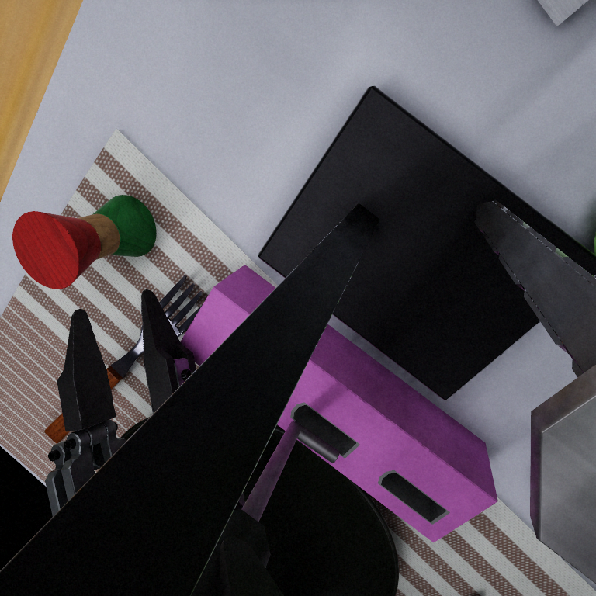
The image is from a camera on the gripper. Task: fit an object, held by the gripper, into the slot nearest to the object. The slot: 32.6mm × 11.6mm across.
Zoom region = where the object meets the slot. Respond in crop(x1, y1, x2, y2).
crop(180, 326, 450, 596)
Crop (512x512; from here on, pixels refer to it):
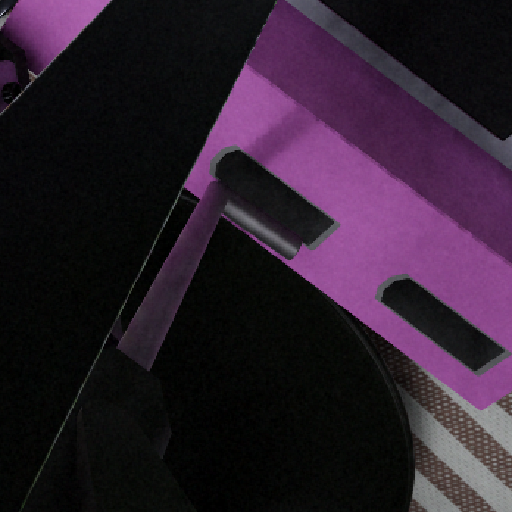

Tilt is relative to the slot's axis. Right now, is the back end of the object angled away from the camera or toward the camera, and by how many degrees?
Toward the camera, 20 degrees

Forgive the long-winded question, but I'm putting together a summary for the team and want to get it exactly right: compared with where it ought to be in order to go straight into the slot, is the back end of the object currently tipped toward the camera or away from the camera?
Toward

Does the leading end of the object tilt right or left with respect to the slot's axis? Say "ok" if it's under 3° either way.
ok

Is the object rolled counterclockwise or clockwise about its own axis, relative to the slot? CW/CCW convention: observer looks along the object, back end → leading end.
counterclockwise

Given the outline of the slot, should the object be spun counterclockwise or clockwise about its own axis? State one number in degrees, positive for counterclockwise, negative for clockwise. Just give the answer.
-6

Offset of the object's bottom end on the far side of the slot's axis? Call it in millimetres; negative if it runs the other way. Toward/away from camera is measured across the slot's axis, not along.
3.0

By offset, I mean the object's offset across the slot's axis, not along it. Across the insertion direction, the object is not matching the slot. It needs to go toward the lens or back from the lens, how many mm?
Toward the lens, 3.0 mm.

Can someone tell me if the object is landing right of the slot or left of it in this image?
It's landing left of it.
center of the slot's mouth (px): (271, 196)
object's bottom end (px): (253, 213)
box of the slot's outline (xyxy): [215, 150, 333, 244]
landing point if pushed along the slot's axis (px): (257, 200)
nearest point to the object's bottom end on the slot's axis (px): (267, 209)
